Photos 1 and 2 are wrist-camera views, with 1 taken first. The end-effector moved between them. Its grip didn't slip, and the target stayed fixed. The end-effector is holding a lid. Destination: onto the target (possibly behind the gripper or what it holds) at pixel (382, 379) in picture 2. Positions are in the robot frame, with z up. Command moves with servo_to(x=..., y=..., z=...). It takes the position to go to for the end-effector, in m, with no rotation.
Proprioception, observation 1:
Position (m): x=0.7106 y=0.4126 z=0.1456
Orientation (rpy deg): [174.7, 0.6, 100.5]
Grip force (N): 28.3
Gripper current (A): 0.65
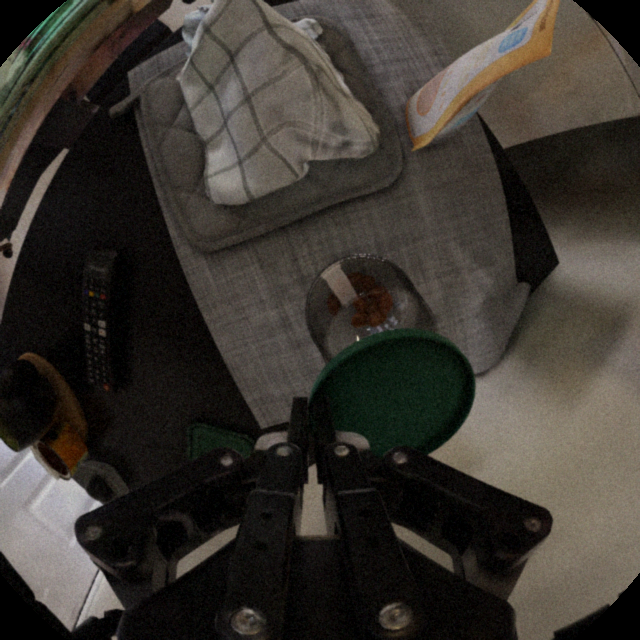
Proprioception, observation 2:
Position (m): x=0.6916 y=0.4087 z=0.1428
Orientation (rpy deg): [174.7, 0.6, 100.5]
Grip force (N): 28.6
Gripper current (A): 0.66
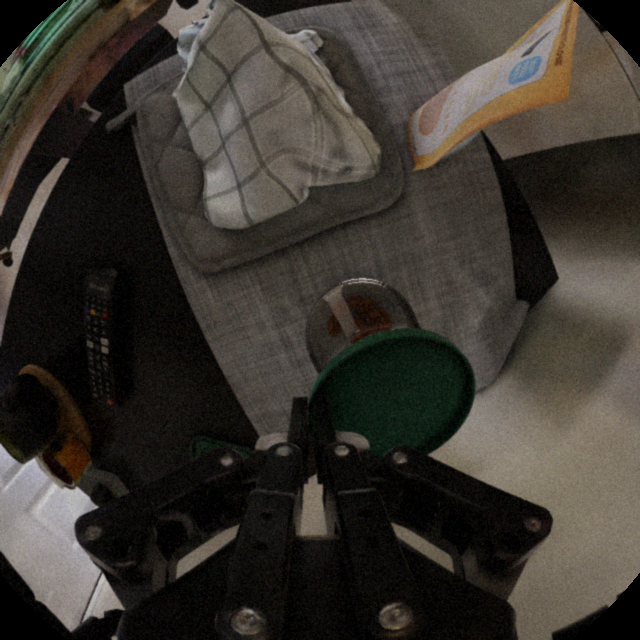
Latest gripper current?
0.66 A
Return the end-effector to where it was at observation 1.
servo_to(x=0.7106, y=0.4126, z=0.1456)
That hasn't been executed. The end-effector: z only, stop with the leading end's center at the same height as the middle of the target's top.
servo_to(x=0.6916, y=0.4087, z=0.1167)
